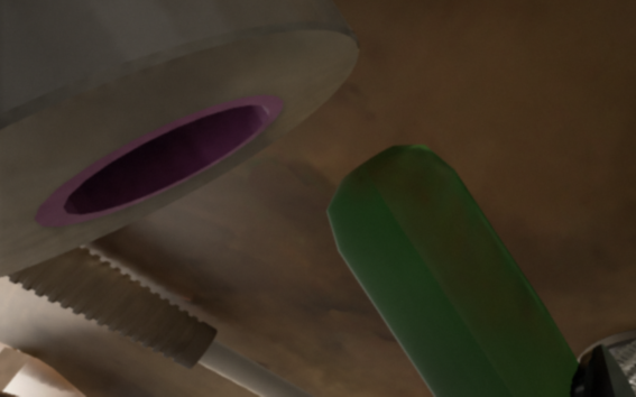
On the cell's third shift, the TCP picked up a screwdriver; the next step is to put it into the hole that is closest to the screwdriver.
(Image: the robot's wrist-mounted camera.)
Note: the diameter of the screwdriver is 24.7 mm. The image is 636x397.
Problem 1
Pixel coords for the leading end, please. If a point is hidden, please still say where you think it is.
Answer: (368, 162)
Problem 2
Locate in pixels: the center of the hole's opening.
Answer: (183, 157)
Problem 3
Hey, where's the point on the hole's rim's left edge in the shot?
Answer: (80, 214)
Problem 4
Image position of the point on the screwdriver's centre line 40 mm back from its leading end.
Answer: (492, 355)
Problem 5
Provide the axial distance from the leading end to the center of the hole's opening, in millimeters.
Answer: 14.8 mm
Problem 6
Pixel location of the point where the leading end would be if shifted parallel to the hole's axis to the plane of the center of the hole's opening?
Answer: (322, 95)
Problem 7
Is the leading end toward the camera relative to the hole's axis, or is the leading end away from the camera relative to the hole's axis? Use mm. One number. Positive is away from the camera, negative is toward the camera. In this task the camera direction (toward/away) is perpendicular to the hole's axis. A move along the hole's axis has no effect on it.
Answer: 10.0
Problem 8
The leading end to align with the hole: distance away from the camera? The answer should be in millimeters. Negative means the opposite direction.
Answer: -10.0
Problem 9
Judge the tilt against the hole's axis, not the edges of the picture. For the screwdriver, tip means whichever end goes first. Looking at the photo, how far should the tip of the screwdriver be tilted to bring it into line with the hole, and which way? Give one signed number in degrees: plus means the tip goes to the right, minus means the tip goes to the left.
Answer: -2°
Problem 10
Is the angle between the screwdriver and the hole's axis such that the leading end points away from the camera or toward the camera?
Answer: away
